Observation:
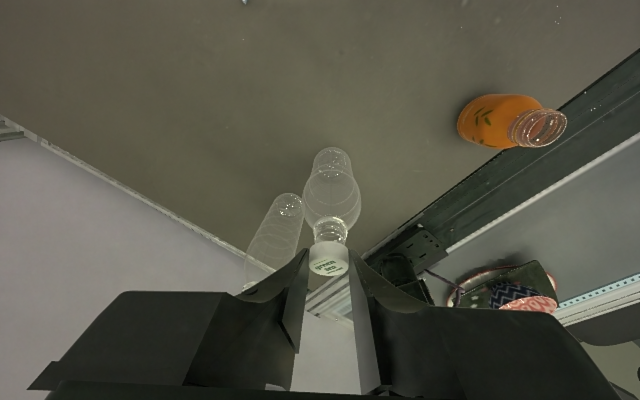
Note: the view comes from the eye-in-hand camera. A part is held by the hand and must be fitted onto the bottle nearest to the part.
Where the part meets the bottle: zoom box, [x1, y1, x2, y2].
[290, 190, 390, 290]
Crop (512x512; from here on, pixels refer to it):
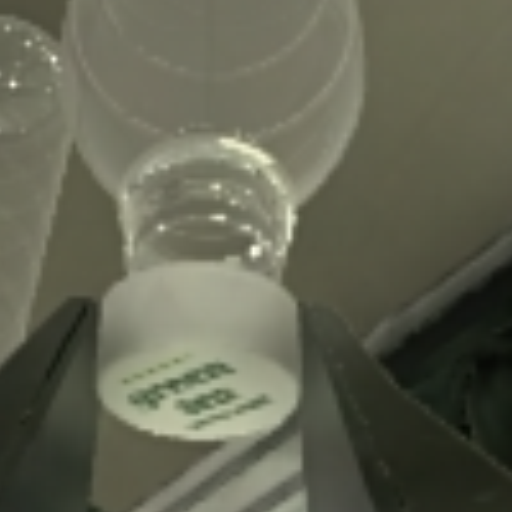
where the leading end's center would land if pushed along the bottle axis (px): (200, 263)
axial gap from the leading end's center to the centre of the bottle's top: 12.3 mm
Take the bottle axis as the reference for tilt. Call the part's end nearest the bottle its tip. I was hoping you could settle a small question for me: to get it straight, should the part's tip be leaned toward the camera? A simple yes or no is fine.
No
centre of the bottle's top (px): (205, 274)
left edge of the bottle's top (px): (129, 270)
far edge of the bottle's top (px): (203, 329)
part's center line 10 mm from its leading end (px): (198, 379)
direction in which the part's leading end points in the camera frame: [0.05, -0.69, 0.72]
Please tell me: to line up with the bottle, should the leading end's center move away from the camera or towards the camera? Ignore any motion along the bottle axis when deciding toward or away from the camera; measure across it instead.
away
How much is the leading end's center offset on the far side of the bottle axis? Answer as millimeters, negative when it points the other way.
-2.2
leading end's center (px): (199, 318)
